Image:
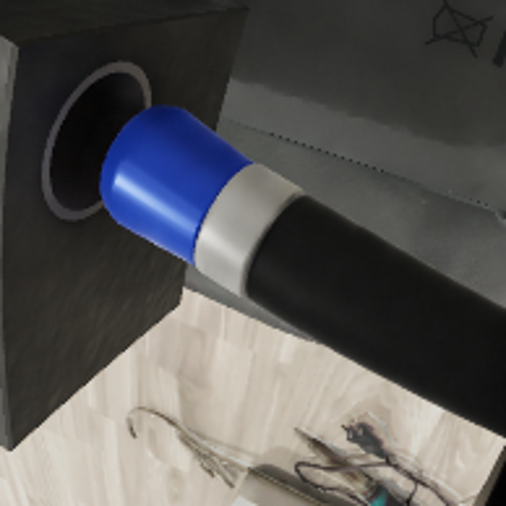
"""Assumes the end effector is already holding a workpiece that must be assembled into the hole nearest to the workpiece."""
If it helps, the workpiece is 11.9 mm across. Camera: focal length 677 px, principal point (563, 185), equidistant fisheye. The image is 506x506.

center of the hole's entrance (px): (100, 142)
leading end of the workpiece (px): (133, 153)
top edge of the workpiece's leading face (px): (164, 101)
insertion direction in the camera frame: [-0.91, -0.41, -0.05]
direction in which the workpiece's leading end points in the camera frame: [-0.87, -0.48, -0.09]
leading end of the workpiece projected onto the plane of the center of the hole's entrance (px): (100, 135)
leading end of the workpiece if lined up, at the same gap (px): (132, 161)
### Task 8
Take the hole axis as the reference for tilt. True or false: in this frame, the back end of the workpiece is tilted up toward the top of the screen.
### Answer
False
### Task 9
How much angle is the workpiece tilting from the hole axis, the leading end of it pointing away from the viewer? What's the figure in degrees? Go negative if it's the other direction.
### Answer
-3
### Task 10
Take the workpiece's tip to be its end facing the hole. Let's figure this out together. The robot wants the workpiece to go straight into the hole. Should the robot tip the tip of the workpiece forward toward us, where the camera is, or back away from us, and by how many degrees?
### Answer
Back away from us, 3 degrees.
